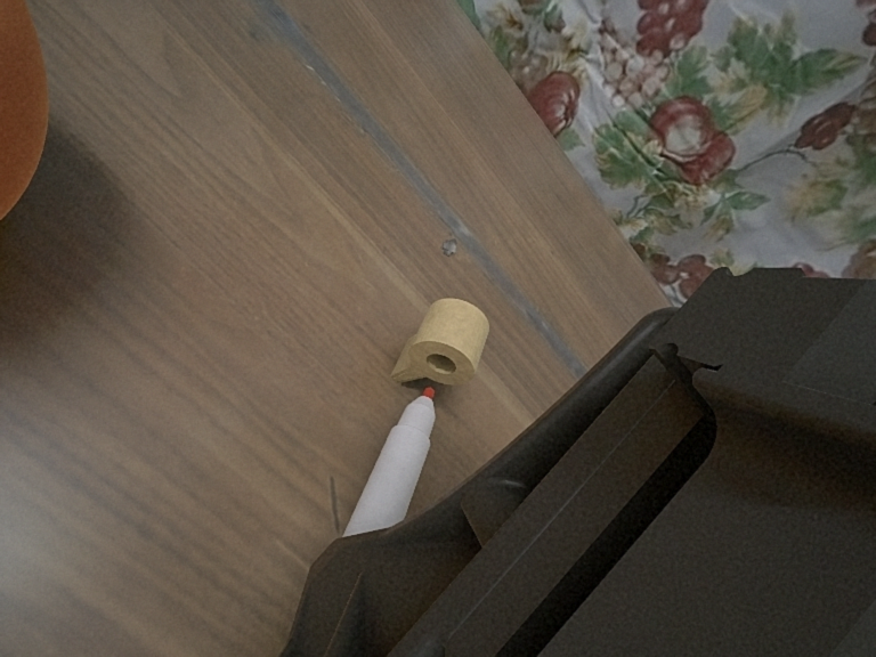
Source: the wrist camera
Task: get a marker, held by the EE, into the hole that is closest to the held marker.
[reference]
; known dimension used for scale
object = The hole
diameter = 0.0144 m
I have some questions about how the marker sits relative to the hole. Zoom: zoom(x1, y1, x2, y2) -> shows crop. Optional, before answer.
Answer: zoom(320, 290, 540, 510)
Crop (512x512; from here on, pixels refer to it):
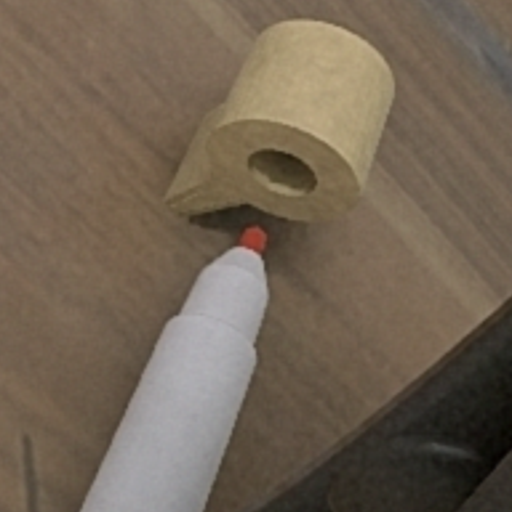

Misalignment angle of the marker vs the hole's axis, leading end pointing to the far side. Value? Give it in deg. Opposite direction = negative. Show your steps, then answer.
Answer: If it were straight, the marker would be seen about 60° from end-on
It's seen about 51° from end-on
Its tail end leans 60 - 51 = 9° to the near side, so its leading end points to the far side
So: 9

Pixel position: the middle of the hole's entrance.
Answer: x=281, y=173

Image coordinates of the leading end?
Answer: x=258, y=227

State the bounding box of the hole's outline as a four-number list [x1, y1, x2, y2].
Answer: [247, 149, 317, 195]

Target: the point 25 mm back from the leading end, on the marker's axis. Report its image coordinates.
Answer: x=214, y=334

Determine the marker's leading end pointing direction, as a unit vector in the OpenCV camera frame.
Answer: [0.28, -0.62, 0.73]

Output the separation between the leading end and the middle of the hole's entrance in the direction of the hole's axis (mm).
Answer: 12.1

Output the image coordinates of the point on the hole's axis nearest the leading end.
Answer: x=261, y=222

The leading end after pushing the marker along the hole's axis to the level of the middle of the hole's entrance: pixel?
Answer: x=278, y=178
